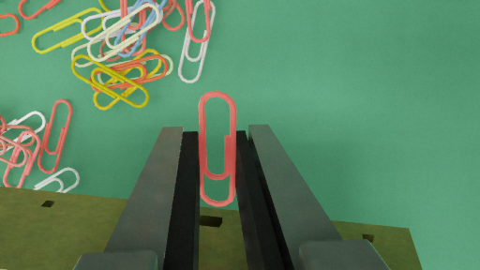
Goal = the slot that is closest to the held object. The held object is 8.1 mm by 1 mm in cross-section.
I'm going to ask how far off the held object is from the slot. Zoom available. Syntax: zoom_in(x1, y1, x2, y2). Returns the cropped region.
zoom_in(110, 10, 370, 270)
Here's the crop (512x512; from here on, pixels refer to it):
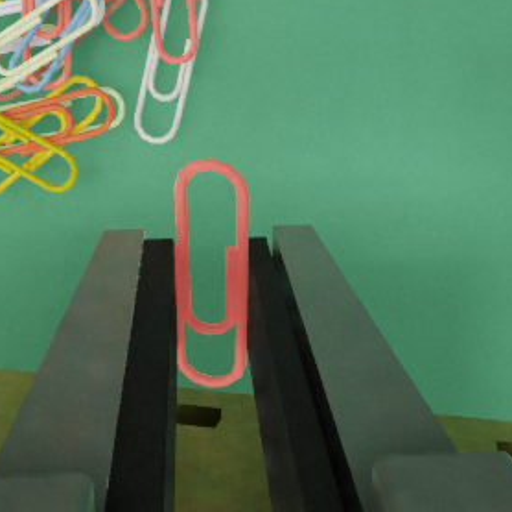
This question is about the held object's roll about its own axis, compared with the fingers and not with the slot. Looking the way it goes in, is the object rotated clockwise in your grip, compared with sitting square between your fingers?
Yes
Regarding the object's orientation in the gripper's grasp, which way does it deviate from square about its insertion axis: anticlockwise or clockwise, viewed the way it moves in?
Clockwise
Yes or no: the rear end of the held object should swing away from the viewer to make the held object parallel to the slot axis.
Yes
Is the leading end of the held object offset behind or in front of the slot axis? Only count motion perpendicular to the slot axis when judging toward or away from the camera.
In front
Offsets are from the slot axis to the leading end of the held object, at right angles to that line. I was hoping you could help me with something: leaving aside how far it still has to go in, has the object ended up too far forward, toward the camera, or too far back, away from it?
forward
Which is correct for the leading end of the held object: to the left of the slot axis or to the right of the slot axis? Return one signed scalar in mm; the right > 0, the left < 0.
4.0
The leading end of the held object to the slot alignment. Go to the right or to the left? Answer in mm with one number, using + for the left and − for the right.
4.0
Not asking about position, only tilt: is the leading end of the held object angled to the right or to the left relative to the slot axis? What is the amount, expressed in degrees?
0 degrees
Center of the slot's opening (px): (176, 413)
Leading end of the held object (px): (210, 386)
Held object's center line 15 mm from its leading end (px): (208, 272)
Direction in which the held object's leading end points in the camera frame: [-0.02, 0.85, 0.52]
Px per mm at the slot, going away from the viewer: 5.4
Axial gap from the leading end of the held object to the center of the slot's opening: 5.9 mm
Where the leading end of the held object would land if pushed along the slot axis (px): (211, 428)
